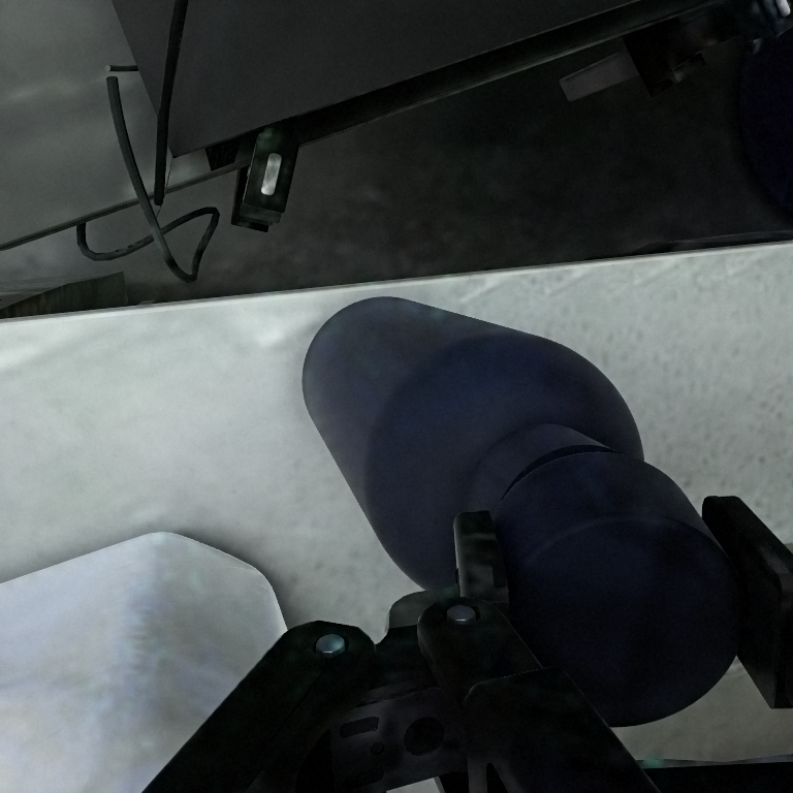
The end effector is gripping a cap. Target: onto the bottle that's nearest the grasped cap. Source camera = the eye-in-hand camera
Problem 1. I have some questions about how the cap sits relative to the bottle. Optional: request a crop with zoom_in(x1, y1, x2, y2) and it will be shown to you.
zoom_in(410, 390, 740, 720)
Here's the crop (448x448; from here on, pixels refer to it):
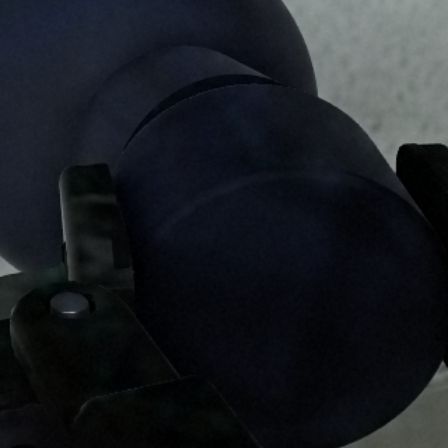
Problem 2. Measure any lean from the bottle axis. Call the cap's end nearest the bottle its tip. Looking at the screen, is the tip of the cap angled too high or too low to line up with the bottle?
Too high
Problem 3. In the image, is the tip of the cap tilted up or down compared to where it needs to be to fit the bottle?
up
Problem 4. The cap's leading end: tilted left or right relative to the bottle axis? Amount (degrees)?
Right, 12°
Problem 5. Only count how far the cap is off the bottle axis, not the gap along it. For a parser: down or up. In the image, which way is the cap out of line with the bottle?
down
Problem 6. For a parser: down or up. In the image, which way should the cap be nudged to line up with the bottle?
up
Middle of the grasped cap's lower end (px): (244, 215)
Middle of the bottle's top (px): (227, 192)
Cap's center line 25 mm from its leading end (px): (283, 312)
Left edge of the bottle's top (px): (110, 200)
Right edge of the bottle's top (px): (339, 184)
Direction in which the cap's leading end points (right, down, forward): [0.01, -0.32, 0.95]
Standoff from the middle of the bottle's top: 5 mm
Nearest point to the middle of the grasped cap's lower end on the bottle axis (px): (242, 204)
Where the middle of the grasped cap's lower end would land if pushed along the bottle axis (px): (229, 203)
